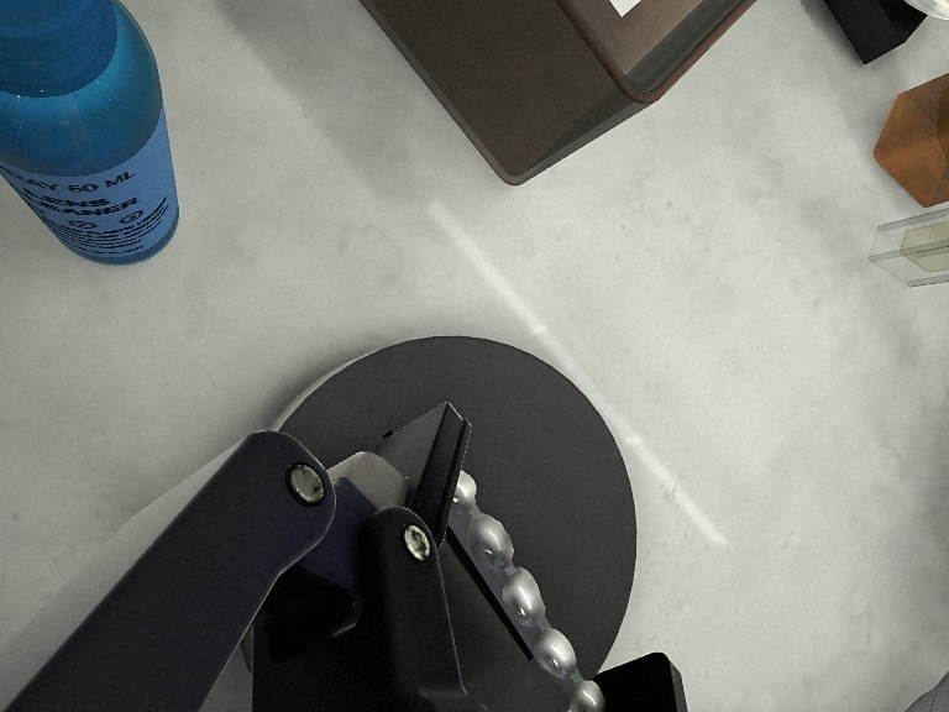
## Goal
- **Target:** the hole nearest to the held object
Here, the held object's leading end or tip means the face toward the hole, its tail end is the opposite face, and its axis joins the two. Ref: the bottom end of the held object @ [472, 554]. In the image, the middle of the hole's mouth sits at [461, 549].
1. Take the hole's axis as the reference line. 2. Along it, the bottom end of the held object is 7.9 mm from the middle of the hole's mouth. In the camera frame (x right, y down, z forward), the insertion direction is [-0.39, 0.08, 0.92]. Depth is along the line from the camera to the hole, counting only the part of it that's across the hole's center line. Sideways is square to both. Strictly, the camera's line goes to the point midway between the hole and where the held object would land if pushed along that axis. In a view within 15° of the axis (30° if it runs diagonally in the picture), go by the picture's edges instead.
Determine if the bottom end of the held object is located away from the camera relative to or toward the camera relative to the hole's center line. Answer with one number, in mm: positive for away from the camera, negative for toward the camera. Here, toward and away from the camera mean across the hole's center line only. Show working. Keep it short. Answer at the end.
Leading end at [472, 554], hole at [461, 549]
Gap along the axis ≈ 7.9 mm
Pushed straight in, it lands at [461, 548]
Its miss has a component of 1.0 px toward the camera
Scale that way ≈ 3.35 px/mm
Offset = 1.0 / 3.35 = 0.3 mm
Final answer: -0.3

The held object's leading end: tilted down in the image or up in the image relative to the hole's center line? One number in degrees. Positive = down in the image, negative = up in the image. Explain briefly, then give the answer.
Leading end at [472, 554]
30 mm back along its center line: [519, 591]
If it were straight, that would be at [525, 583]
The difference has a component of 9.9 px down in the image
At about 4.81 px/mm, that's 9.9 / 4.81 = 2.1 mm
Its tail end leans asin(2.1 / 30) = 4° that way, so its leading end points up in the image
Final answer: -4
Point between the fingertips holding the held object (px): [537, 536]
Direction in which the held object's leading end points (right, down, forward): [-0.34, 0.03, 0.94]
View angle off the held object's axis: 25 degrees
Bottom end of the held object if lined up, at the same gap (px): [472, 556]
